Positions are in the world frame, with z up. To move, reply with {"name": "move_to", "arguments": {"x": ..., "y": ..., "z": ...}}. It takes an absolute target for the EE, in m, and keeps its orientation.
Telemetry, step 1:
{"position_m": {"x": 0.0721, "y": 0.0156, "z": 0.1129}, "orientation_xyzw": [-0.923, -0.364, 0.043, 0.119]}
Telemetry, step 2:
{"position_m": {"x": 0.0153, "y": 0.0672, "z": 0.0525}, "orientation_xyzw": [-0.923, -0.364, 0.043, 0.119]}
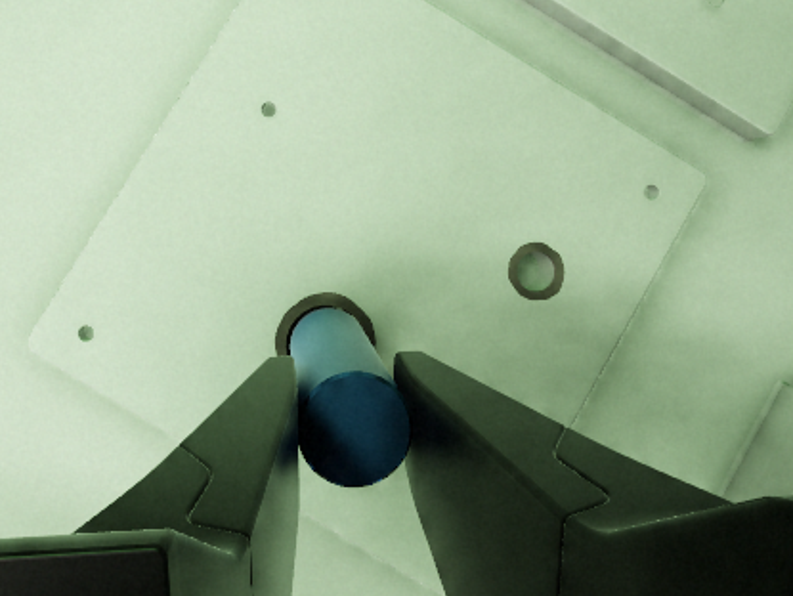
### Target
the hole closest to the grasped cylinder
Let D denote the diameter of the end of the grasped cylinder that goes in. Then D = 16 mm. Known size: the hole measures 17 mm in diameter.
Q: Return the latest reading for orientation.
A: [-0.923, -0.364, 0.043, 0.119]
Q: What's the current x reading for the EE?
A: 0.0153 m
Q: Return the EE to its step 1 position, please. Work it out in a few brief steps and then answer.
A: Now at {"x": 0.0153, "y": 0.0672, "z": 0.0525}
Move by {"x": 0.0568, "y": -0.0516, "z": 0.0604}
x: 0.0153 + 0.0568 = 0.0721
y: 0.0672 - 0.0516 = 0.0156
z: 0.0525 + 0.0604 = 0.1129
So: {"name": "move_to", "arguments": {"x": 0.0721, "y": 0.0156, "z": 0.1129}}
